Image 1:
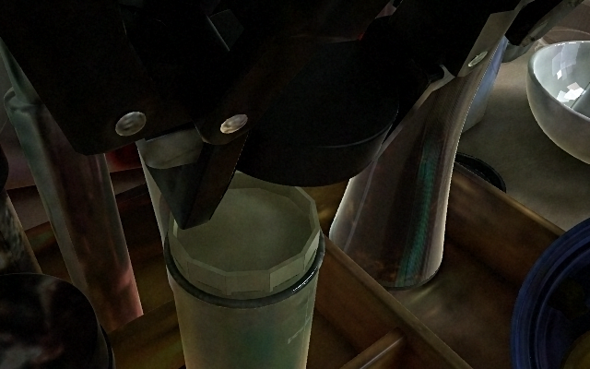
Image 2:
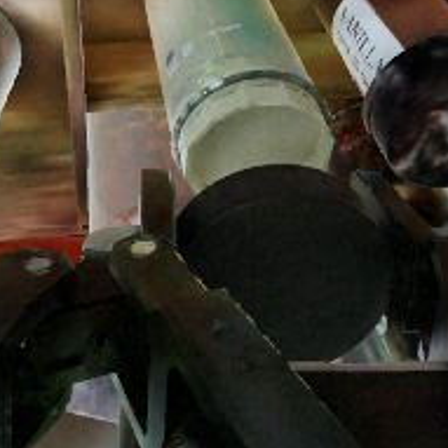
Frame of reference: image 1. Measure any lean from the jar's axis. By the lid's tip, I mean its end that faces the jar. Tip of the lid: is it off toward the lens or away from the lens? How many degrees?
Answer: Away from the lens, 8.0°

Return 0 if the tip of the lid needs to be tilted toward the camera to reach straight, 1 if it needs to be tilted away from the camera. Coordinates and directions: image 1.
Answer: 0

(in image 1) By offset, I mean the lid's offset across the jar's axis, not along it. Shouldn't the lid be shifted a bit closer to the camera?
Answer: No

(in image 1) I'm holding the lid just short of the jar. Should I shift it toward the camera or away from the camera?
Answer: I should shift it away from the camera.

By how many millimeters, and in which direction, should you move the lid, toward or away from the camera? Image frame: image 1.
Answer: 0.7 mm away from the camera

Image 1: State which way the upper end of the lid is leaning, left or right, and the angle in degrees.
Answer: Right, 11.2 degrees

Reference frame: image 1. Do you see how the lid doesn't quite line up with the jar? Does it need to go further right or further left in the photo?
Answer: It needs to go further left.
